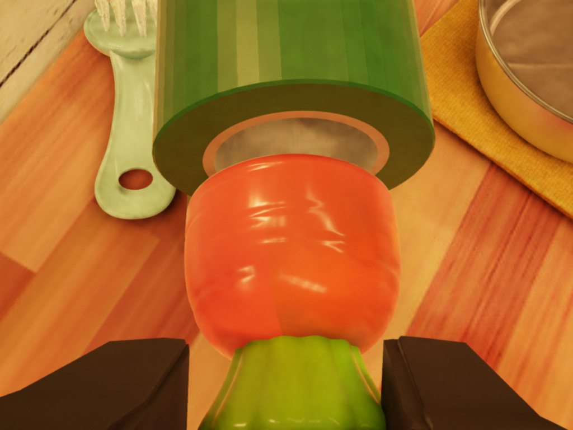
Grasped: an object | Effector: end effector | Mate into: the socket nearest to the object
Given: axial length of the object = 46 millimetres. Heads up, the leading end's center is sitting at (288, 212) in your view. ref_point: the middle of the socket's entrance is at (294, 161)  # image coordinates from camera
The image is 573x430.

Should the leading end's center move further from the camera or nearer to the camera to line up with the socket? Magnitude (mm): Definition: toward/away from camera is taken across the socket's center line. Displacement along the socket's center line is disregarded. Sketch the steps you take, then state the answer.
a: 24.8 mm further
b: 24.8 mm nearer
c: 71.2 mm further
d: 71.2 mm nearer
Leading end at (288, 212), socket at (294, 161)
Gap along the axis ≈ 22.7 mm
Pushed straight in, it lands at (282, 103)
Its miss has a component of 58.0 px nearer to the camera
Scale that way ≈ 2.34 px/mm
Offset = 58.0 / 2.34 = 24.8 mm
Answer: a
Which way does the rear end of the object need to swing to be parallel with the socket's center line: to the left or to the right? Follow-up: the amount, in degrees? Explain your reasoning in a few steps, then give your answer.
Leading end at (288, 212)
30 mm back along its center line: (295, 381)
If it were straight, that would be at (297, 386)
The difference has a component of 1.3 px to the left
At about 6.36 px/mm, that's 1.3 / 6.36 = 0.2 mm
Its rear end leans asin(0.2 / 30) = 0° that way
Answer: 0°
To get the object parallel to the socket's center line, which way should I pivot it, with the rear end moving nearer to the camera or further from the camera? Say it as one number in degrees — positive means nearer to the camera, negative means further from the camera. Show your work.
If it were straight, the object would be seen about 68° from end-on
It's seen about 60° from end-on
Its rear end leans 68 - 60 = 8° nearer to the camera, so its leading end points further from the camera
Answer: -8
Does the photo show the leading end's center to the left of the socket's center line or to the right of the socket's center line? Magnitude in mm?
1.8 mm left
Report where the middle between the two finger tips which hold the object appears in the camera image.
(299, 412)
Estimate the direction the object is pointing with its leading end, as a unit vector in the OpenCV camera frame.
[-0.04, -0.87, 0.50]
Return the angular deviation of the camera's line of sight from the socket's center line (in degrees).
63
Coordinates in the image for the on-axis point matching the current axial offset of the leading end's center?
(299, 255)
